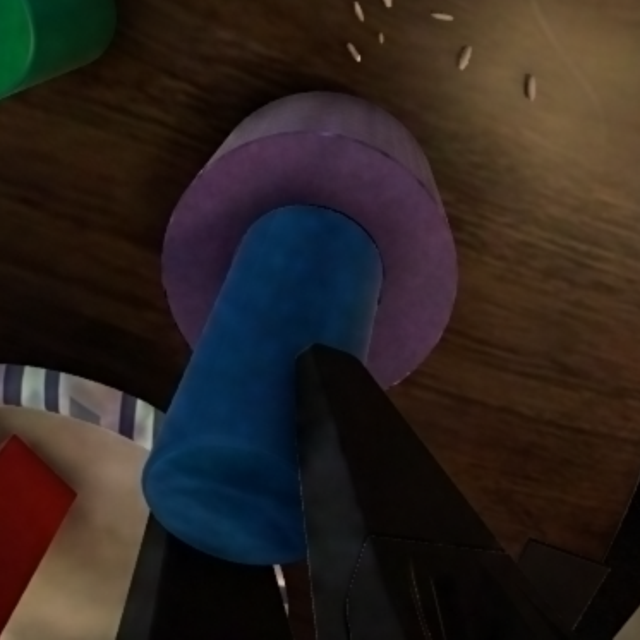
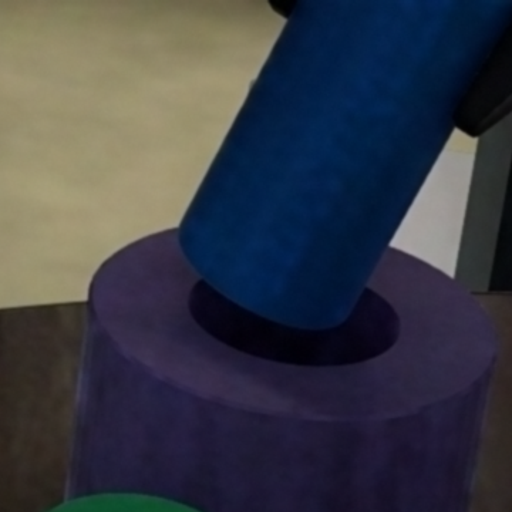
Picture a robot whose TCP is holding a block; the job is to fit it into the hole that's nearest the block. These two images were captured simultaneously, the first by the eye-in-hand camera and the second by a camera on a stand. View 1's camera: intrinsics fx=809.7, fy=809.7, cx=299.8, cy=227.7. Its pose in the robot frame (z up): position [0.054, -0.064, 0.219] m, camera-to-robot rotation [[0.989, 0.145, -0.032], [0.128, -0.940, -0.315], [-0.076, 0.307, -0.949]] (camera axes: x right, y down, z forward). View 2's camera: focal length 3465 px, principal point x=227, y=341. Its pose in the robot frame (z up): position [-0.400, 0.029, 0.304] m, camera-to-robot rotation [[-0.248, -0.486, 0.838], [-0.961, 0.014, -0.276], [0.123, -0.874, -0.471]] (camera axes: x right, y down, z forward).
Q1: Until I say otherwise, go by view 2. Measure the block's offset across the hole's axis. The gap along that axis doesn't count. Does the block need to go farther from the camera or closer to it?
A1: Farther from the camera, by 2 mm.

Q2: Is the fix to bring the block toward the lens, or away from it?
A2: Away from the lens, 2 mm.
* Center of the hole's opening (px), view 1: x=307, y=278
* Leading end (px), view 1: x=311, y=263
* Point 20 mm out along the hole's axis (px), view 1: x=300, y=316
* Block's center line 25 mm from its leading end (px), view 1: x=286, y=345
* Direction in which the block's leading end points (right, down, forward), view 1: [0.19, -0.57, 0.80]
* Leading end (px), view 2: x=261, y=274
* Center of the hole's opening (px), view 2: x=294, y=313
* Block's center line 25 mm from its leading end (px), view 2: x=333, y=141
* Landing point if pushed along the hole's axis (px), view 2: x=256, y=312
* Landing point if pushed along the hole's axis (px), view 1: x=313, y=252

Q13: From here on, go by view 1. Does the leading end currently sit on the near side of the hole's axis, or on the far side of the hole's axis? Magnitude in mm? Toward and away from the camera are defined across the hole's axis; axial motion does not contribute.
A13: Near side, 6 mm
